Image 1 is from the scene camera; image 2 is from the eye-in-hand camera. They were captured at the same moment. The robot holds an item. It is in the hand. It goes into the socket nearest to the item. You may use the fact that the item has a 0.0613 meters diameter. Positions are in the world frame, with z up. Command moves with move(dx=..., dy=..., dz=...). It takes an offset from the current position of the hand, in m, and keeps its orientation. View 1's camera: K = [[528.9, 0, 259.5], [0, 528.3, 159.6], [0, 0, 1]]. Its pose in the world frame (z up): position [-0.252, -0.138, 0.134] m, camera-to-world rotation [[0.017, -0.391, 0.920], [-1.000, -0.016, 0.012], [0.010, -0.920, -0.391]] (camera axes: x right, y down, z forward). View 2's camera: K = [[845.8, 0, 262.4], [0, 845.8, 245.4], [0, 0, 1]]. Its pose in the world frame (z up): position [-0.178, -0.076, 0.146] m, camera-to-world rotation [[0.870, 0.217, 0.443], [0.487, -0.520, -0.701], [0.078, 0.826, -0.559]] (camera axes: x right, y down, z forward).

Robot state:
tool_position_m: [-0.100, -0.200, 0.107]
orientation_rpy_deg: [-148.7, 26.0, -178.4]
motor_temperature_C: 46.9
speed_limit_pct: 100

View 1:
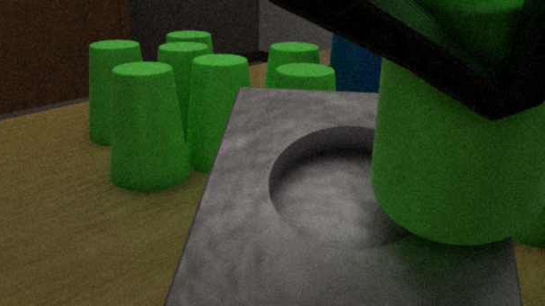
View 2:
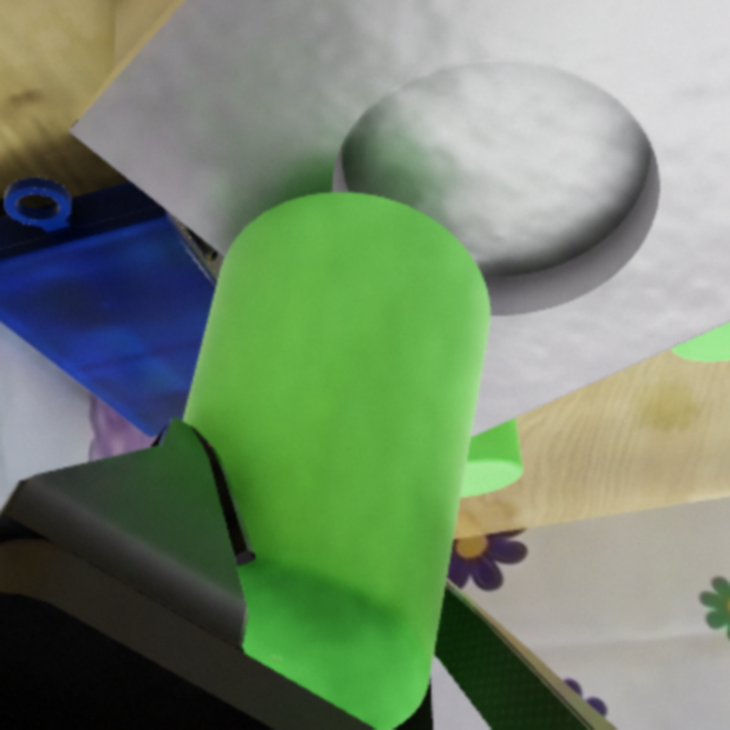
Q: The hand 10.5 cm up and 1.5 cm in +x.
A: move(dx=0.015, dy=0.000, dz=0.105)
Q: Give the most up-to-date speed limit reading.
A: 100%
